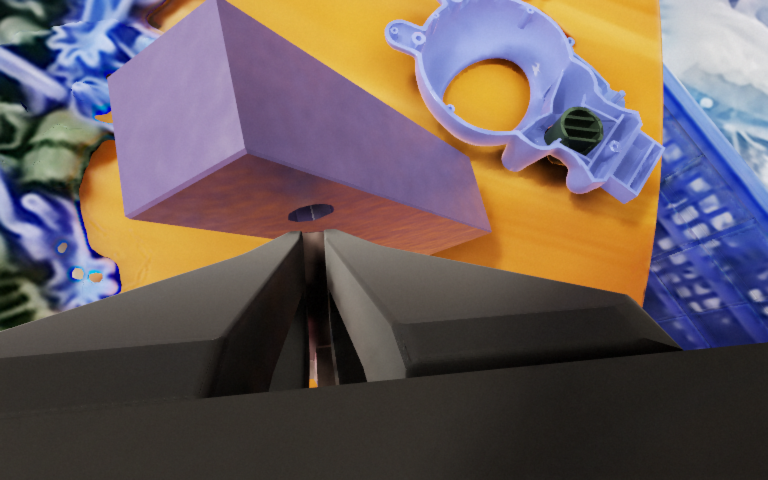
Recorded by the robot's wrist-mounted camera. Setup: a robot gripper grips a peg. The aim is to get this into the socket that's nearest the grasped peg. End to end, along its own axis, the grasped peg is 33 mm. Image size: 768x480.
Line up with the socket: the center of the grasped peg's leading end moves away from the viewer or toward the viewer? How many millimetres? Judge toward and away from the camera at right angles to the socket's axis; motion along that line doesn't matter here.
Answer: 0.1 mm away
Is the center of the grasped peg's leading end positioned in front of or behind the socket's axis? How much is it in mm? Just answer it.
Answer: 0.1 mm in front
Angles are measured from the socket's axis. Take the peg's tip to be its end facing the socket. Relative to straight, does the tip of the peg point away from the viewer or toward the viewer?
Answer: toward
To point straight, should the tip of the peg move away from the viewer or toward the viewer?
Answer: away
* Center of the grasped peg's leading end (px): (313, 232)
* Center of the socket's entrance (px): (310, 213)
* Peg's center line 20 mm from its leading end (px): (319, 326)
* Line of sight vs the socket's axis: 71.4 deg
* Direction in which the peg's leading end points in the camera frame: [-0.06, -1.00, -0.04]
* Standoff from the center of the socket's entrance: 4.2 mm
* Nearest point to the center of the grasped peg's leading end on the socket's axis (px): (314, 231)
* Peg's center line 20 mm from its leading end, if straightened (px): (333, 325)
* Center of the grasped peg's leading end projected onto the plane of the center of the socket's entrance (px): (309, 213)
